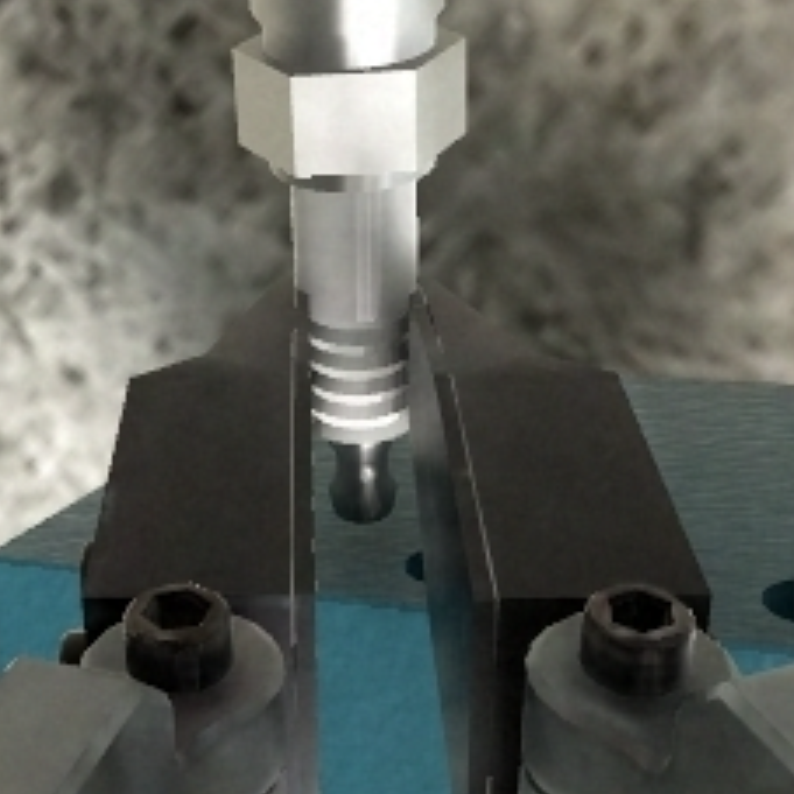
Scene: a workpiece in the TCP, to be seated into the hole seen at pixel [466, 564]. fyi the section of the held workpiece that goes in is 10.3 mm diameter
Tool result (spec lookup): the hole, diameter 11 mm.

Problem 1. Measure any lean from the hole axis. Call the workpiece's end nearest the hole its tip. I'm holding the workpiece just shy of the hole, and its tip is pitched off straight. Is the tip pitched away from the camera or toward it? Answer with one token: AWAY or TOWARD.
AWAY

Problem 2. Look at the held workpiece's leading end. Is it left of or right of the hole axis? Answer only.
Left

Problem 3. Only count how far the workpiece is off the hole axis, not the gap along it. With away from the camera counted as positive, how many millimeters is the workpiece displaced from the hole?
7.3 mm

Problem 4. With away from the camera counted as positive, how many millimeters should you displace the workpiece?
-7.3 mm

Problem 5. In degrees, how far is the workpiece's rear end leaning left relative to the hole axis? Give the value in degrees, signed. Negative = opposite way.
-1

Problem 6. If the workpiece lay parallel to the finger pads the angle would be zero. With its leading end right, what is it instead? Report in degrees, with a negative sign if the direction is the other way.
2

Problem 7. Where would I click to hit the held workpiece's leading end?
[363, 506]

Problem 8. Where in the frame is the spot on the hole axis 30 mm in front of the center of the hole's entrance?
[457, 226]

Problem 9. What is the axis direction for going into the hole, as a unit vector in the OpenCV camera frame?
[0.05, 0.97, 0.22]

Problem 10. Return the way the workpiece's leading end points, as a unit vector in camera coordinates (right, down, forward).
[0.06, 0.88, 0.47]

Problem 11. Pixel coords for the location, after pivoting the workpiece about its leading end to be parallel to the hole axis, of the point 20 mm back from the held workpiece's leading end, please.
[354, 294]

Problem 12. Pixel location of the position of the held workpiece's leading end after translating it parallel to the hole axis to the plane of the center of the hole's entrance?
[364, 538]

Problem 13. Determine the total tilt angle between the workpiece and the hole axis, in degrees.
15
